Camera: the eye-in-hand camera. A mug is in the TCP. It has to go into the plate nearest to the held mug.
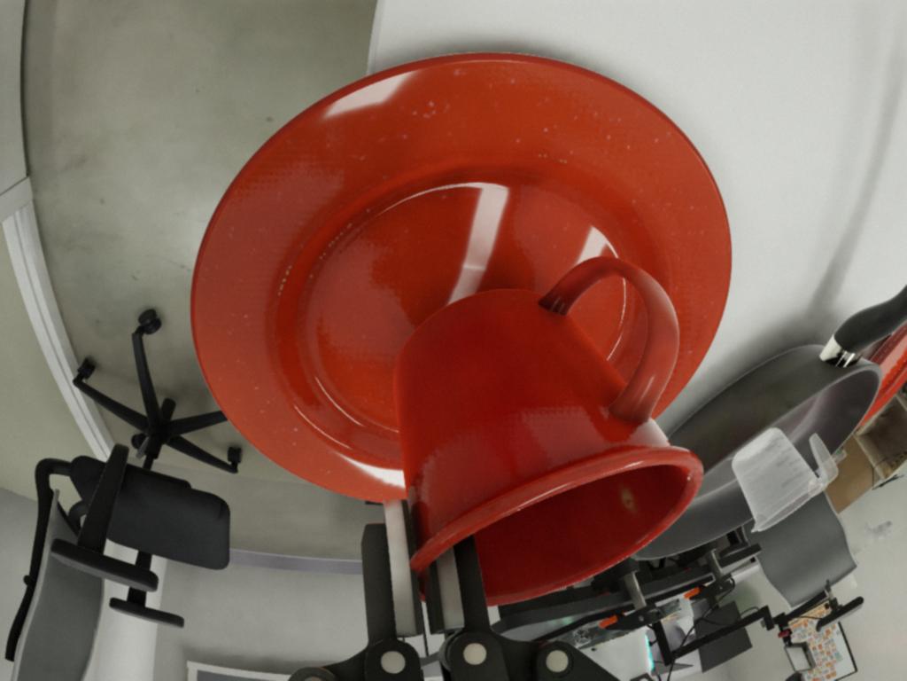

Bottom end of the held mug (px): [489, 369]
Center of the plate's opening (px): [487, 374]
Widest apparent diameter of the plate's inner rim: 532 px
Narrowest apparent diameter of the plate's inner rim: 424 px
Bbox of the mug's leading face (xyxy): [394, 286, 576, 431]
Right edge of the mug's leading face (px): [576, 338]
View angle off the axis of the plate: 48°
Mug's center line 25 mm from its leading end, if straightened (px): [503, 417]
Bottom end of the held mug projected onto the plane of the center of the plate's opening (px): [485, 354]
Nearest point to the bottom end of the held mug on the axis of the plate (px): [492, 389]

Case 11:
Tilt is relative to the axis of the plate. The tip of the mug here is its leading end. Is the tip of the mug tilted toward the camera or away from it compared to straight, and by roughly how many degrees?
Away from the camera, 2°

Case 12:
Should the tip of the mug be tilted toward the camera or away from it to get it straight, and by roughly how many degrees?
Toward the camera, 2°

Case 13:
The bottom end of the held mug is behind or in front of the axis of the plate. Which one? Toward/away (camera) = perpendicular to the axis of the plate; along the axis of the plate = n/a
In front

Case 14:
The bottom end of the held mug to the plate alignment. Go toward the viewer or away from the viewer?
Away

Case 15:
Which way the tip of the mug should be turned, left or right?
It should be turned to the right.

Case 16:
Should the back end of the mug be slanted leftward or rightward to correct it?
It should be slanted leftward.
